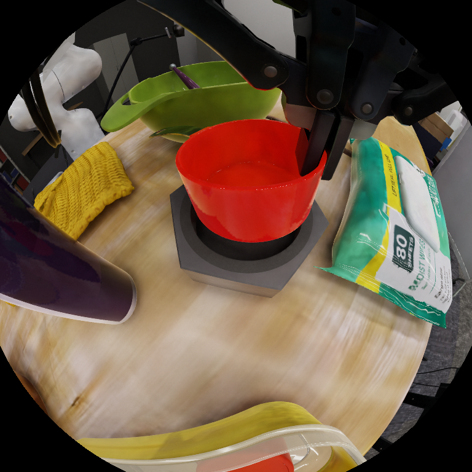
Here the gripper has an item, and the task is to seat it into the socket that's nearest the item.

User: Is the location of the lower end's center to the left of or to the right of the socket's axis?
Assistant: right
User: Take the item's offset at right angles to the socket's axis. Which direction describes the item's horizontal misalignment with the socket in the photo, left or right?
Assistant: Right
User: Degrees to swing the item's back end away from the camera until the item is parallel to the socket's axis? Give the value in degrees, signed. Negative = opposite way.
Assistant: -7
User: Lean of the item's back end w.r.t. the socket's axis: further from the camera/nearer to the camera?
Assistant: further
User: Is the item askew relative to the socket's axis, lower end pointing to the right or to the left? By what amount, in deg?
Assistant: right, 6°
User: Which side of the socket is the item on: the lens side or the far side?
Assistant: the lens side
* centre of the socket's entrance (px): (247, 205)
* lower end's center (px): (252, 194)
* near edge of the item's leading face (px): (248, 243)
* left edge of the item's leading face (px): (197, 195)
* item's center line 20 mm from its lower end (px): (251, 167)
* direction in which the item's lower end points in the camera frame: [0.10, 0.57, 0.82]
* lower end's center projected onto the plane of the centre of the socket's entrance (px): (251, 208)
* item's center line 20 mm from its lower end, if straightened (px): (255, 170)
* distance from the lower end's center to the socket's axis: 3.5 mm
